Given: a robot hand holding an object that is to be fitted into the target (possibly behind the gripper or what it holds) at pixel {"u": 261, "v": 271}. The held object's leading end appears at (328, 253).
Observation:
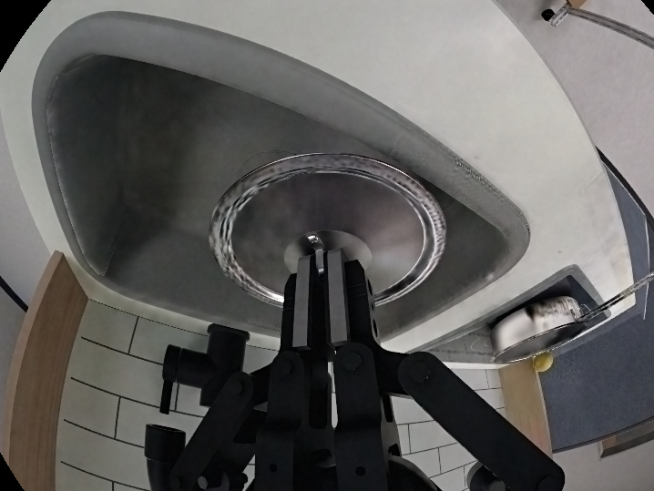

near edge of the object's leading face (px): (351, 167)
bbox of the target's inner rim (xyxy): [40, 42, 530, 349]
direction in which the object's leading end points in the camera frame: [-0.04, -0.79, 0.61]
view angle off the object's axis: 50.6°
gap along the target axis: 3.3 mm
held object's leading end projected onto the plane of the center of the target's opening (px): (328, 247)

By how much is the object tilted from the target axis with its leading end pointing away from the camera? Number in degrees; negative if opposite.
1.8

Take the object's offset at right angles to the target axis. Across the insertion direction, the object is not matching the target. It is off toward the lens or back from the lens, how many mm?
Toward the lens, 23.5 mm.

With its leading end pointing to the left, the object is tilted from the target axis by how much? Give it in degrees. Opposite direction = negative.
0.0
